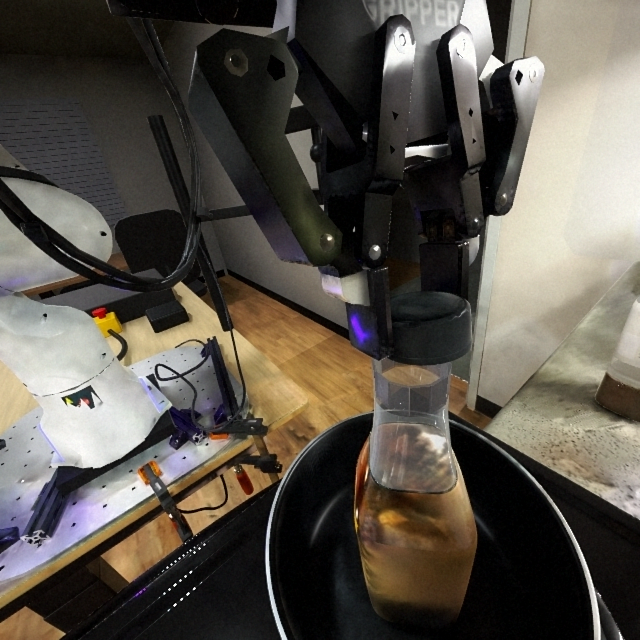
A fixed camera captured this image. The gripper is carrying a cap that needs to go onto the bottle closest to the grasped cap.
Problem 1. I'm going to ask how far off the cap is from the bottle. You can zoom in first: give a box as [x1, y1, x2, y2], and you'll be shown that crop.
[350, 240, 520, 410]
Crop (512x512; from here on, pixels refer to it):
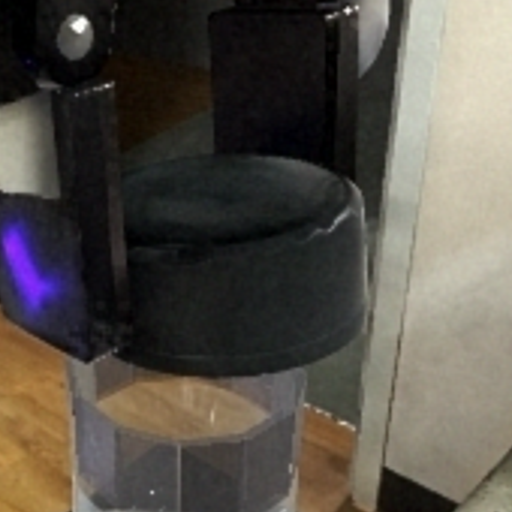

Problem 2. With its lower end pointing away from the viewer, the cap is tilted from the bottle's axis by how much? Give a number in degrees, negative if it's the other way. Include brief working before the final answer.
If it were straight, the cap would be seen about 56° from end-on
It's seen about 61° from end-on
Its tail end leans 61 - 56 = 5° away from the viewer, so its lower end points toward the viewer
So: -5

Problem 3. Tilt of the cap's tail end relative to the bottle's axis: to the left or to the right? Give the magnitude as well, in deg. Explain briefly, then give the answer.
Lower end at (218, 312)
10 mm back along its center line: (213, 253)
If it were straight, that would be at (220, 256)
The difference has a component of 6.4 px to the left
At about 7.25 px/mm, that's 6.4 / 7.25 = 0.9 mm
Its tail end leans asin(0.9 / 10) = 5° that way, so its lower end points to the right
So: 5 degrees left

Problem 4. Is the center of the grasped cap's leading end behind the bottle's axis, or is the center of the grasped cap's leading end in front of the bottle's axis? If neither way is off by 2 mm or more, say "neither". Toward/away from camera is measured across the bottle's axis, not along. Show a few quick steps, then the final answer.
Lower end at (218, 312), bottle at (180, 367)
Gap along the axis ≈ 6.0 mm
Pushed straight on, it lands at (218, 345)
Its miss has a component of 24.0 px away from the viewer
Scale that way ≈ 3.96 px/mm
Offset = 24.0 / 3.96 = 6.1 mm
So: behind
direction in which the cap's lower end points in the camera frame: [0.20, 0.91, 0.36]
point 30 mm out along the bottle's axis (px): (180, 188)
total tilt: 8 degrees
